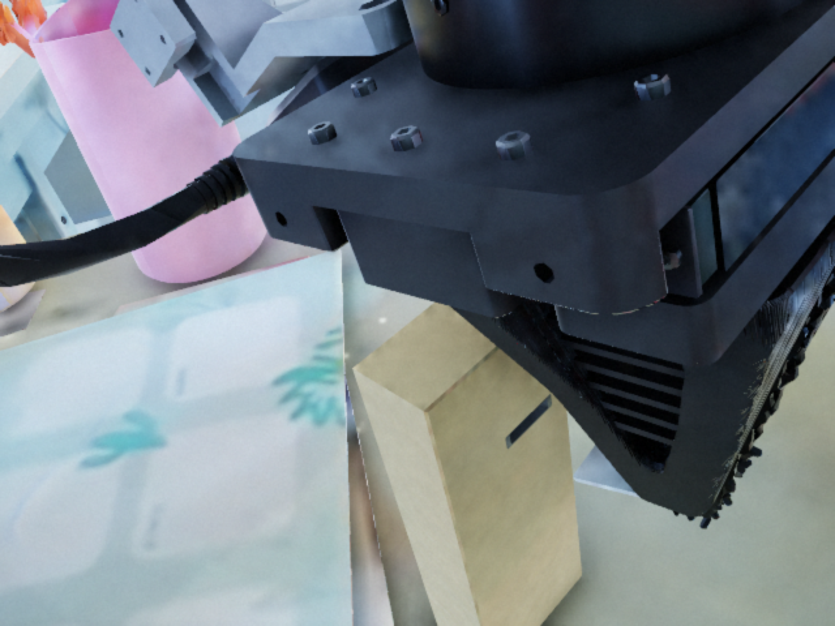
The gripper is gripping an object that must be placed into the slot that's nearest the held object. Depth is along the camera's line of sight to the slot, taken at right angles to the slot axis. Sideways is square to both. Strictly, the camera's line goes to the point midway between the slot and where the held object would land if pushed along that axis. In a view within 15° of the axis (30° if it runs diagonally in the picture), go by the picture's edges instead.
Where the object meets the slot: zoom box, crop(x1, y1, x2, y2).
crop(470, 340, 640, 510)
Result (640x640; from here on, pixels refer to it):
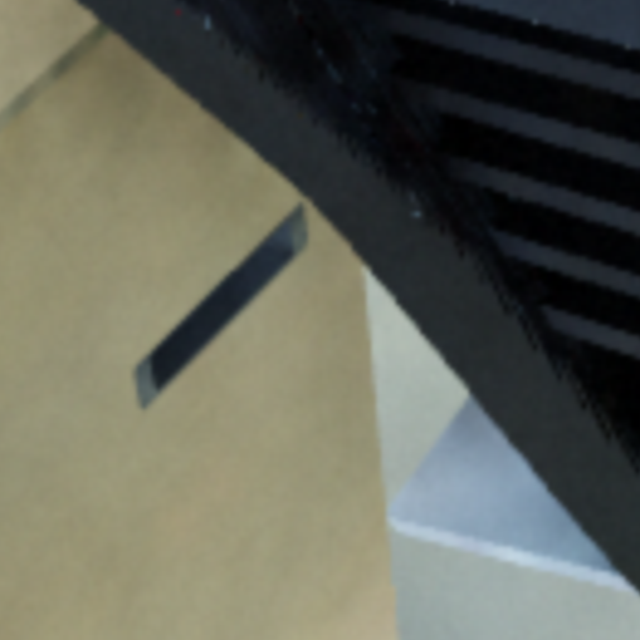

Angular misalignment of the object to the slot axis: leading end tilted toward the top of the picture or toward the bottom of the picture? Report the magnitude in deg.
Down, 13 degrees

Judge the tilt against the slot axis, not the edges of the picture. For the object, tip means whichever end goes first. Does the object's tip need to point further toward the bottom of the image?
No

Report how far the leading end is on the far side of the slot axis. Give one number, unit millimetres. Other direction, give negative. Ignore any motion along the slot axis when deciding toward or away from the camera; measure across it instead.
5.7

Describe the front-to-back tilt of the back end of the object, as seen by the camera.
Leaning toward the camera

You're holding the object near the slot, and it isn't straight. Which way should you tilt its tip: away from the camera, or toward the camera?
toward

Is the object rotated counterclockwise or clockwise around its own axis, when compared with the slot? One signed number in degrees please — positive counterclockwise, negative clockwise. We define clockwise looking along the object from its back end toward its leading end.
5
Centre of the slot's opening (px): (223, 304)
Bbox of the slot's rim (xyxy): [149, 218, 293, 393]
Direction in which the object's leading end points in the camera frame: [-0.63, -0.04, 0.77]
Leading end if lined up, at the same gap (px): (415, 411)
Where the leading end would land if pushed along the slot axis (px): (248, 345)
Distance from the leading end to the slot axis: 5.9 mm
